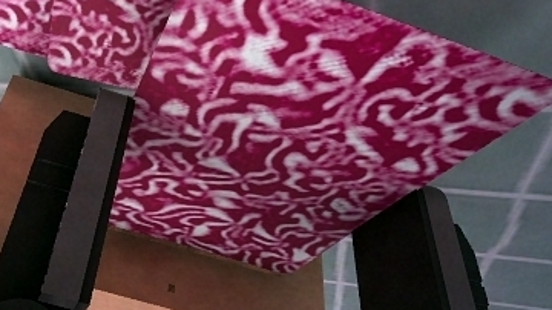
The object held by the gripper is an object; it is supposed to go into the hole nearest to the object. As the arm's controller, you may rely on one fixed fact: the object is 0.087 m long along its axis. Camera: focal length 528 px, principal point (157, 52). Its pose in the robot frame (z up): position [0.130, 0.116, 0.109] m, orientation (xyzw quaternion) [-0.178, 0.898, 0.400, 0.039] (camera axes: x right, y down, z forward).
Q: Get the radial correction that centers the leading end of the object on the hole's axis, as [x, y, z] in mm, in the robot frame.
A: [1.7, 0.0, -1.3]
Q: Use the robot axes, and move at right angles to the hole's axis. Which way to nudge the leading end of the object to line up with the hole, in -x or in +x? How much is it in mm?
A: 1.7 mm +x
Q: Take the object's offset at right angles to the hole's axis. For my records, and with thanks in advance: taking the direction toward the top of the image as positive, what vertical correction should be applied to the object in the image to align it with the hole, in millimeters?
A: +1.6 mm
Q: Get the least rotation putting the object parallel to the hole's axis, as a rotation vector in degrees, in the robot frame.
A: [0, 0, 0]
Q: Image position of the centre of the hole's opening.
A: (177, 243)
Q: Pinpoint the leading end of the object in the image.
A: (186, 246)
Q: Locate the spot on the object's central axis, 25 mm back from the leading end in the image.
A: (223, 205)
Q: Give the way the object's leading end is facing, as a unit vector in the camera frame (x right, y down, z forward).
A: [-0.29, 0.62, 0.73]
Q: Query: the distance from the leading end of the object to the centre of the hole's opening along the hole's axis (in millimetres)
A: 2.8
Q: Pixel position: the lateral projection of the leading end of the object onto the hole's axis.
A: (181, 239)
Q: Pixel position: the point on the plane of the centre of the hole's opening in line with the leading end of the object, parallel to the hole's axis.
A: (182, 250)
